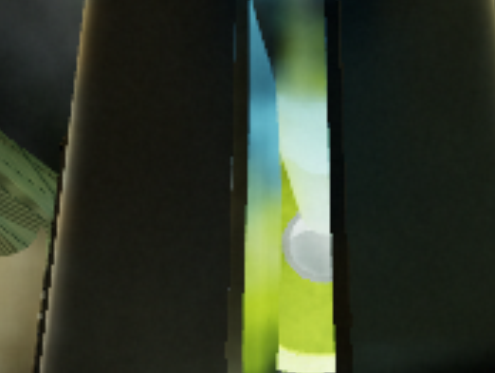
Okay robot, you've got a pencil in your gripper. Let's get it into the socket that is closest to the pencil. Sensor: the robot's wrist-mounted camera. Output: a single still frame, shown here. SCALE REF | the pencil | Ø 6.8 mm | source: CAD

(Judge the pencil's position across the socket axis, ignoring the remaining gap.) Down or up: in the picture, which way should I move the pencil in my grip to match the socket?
up
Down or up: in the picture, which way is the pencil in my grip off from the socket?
down
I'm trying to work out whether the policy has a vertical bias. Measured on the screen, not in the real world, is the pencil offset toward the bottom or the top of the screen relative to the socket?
Bottom
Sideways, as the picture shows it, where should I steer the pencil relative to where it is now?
Further right
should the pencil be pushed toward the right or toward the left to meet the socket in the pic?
toward the right
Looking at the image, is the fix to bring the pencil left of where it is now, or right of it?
The fix is to bring it right.
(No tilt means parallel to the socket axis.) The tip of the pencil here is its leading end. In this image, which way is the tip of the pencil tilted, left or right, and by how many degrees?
Right, 7 degrees
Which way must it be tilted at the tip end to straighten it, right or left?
left
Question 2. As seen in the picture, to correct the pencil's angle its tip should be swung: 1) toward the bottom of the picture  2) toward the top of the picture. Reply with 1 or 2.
1
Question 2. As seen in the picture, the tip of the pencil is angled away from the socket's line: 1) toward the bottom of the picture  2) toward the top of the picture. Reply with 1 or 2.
2
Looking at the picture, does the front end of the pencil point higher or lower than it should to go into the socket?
higher
